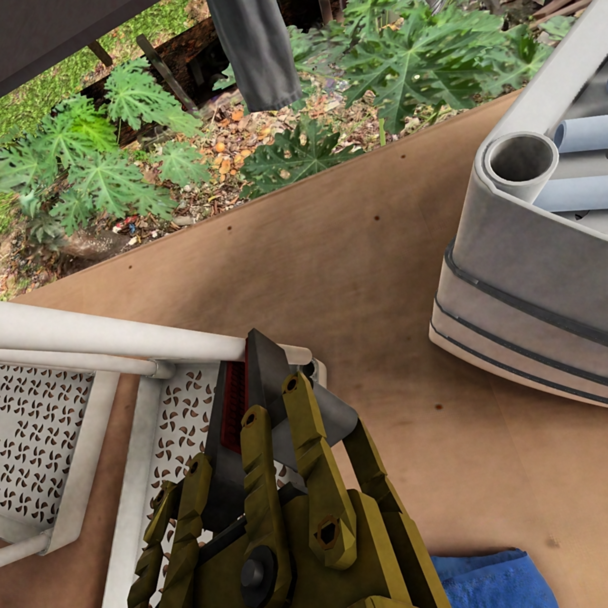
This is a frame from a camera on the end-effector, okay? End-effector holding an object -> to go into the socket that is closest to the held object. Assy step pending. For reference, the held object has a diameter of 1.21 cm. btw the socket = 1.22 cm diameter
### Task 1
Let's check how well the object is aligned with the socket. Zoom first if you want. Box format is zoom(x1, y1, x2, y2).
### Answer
zoom(250, 310, 350, 410)
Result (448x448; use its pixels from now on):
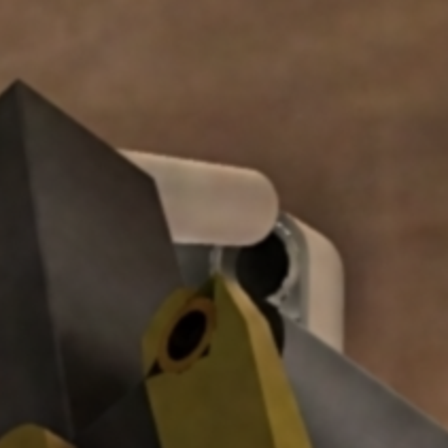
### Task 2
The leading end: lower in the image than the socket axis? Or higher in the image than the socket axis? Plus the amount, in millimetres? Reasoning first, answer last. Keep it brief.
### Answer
Leading end at (245, 207), socket at (253, 263)
Gap along the axis ≈ 13.8 mm
Pushed straight in, it lands at (269, 217)
Its miss has a component of 48.9 px up in the image
Scale that way ≈ 5.94 px/mm
Offset = 48.9 / 5.94 = 8.2 mm
Answer: 8.2 mm higher
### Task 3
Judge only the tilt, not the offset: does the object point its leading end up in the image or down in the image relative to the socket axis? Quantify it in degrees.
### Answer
7° up
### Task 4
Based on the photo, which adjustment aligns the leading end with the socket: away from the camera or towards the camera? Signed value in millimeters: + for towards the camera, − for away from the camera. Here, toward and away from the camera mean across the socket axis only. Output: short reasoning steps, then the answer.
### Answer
Leading end at (245, 207), socket at (253, 263)
Gap along the axis ≈ 13.8 mm
Pushed straight in, it lands at (269, 217)
Its miss has a component of 1.3 px towards the camera
Scale that way ≈ 5.56 px/mm
Offset = 1.3 / 5.56 = 0.2 mm
Answer: -0.2
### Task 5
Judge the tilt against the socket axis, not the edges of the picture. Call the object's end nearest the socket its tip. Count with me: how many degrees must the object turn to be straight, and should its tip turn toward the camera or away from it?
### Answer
8 degrees, away from the camera.
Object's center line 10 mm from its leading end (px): (216, 204)
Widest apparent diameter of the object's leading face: 76 px
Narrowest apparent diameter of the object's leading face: 66 px
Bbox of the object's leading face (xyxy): [212, 169, 278, 245]
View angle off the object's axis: 27°
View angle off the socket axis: 18°
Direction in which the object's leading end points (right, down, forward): [0.46, 0.19, 0.87]
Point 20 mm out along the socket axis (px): (215, 252)
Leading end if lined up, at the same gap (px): (227, 255)
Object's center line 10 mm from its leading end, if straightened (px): (226, 199)
